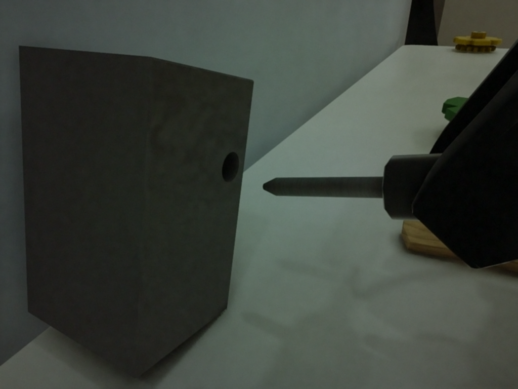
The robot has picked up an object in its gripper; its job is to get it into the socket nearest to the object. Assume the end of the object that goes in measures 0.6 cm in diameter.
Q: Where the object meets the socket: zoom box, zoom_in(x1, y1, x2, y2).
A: zoom_in(190, 90, 360, 260)
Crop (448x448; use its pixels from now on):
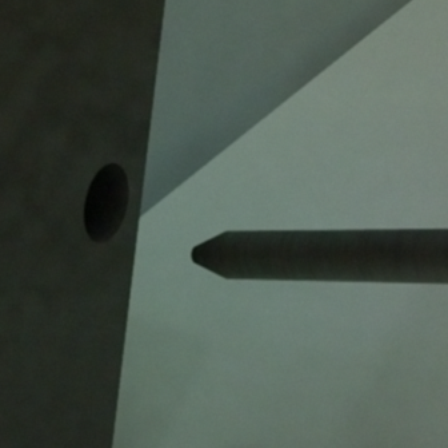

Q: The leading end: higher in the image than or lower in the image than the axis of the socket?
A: Lower

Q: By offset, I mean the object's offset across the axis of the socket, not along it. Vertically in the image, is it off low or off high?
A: Low

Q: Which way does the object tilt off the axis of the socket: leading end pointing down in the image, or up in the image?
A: Down

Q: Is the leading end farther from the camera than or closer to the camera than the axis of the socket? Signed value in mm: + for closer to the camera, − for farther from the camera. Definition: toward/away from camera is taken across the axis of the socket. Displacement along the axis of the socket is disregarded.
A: -3.1

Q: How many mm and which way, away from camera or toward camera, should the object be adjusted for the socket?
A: 3.1 mm toward the camera.

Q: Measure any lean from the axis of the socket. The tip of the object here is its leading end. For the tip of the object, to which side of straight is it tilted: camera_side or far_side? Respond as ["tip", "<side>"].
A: ["tip", "far_side"]

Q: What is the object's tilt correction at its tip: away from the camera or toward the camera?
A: The tip needs 7° toward the camera.

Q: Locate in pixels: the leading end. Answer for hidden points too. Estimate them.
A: (193, 254)

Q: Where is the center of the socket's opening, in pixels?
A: (107, 203)

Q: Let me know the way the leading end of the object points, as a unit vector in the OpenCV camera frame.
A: [-0.84, -0.02, 0.54]

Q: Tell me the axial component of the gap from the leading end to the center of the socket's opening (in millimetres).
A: 12.2 mm

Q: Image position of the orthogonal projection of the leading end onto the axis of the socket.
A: (190, 222)
